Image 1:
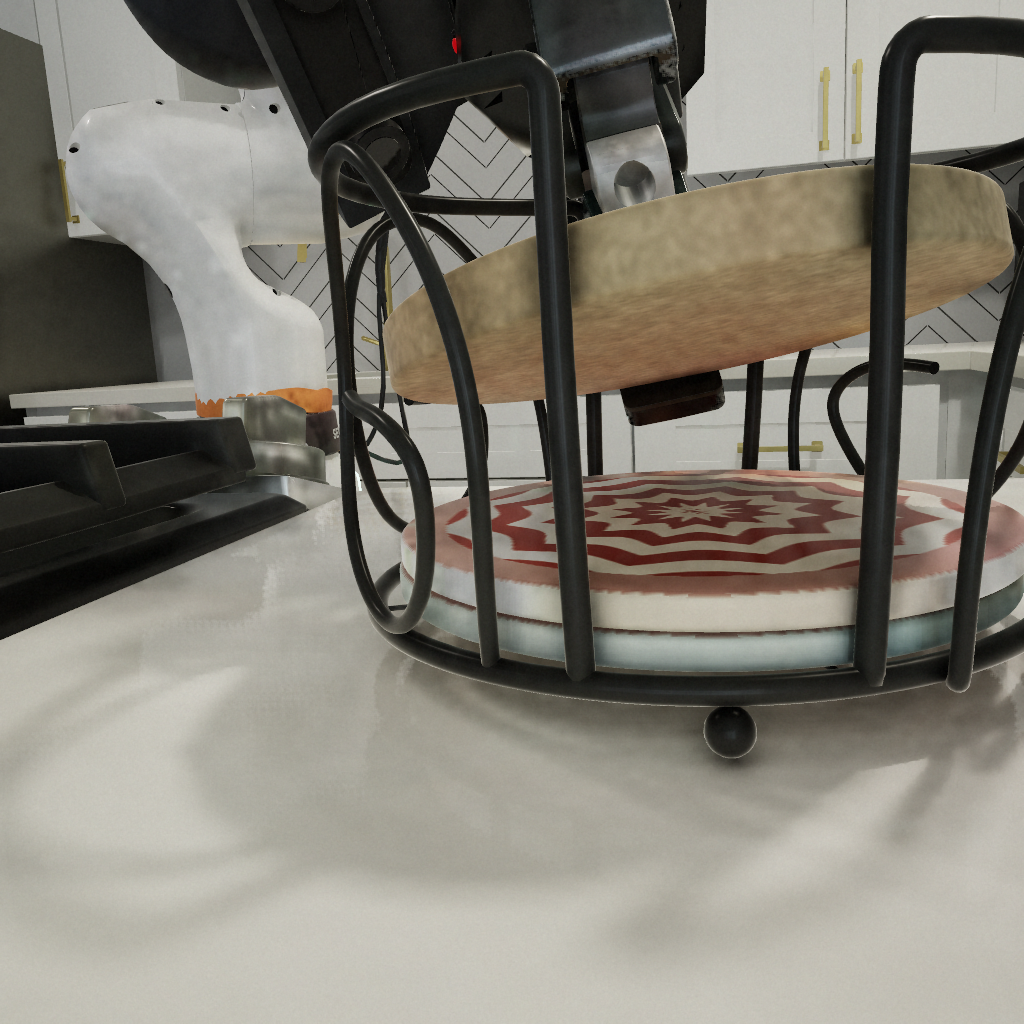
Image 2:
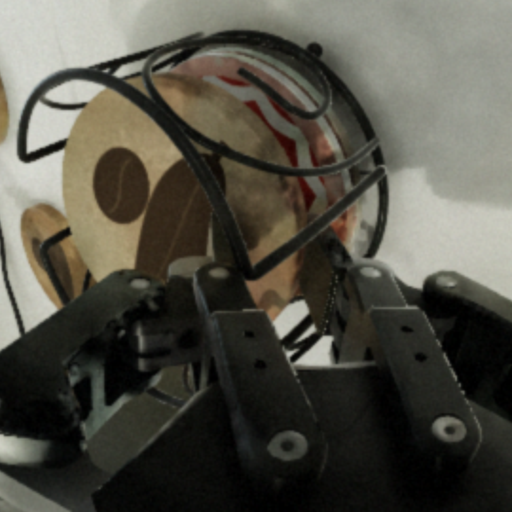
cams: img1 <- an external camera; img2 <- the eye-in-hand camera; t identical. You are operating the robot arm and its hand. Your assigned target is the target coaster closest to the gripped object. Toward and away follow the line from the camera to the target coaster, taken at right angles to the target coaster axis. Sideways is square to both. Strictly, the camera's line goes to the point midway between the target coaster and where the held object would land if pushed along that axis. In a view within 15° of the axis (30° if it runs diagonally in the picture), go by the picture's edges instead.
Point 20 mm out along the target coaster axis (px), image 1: (693, 395)
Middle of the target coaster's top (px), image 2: (231, 185)
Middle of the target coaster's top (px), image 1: (695, 511)
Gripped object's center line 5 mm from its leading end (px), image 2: (169, 217)
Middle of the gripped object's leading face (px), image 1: (685, 343)
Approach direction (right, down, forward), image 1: [0.05, 0.98, 0.18]
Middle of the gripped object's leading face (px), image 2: (178, 213)
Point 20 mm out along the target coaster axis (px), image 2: (195, 206)
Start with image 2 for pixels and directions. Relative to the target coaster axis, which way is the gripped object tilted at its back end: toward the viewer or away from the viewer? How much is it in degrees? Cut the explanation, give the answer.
13° toward
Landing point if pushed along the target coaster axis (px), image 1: (688, 511)
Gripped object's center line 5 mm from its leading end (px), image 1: (680, 314)
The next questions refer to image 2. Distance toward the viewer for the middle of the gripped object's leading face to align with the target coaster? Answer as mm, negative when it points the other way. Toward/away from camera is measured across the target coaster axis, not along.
-0.5
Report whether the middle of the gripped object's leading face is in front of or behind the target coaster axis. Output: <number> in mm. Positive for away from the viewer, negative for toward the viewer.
-0.5
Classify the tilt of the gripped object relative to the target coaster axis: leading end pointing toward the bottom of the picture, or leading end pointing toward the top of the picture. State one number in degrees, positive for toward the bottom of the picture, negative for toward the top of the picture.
0
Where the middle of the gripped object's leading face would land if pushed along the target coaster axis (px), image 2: (231, 182)
